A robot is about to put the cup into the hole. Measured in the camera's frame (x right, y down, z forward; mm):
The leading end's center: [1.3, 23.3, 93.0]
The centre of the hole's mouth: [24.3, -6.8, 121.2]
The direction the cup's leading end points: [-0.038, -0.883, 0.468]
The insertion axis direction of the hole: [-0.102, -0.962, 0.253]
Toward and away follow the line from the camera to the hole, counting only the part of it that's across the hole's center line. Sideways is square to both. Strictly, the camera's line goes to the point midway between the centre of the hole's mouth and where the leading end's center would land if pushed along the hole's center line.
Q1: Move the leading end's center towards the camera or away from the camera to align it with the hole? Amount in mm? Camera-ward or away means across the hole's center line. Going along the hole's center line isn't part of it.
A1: away, 23.1 mm
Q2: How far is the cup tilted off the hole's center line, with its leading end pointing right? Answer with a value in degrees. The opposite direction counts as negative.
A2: 1.7
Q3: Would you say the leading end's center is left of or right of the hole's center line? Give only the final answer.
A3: left
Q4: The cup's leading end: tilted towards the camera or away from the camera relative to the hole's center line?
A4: away
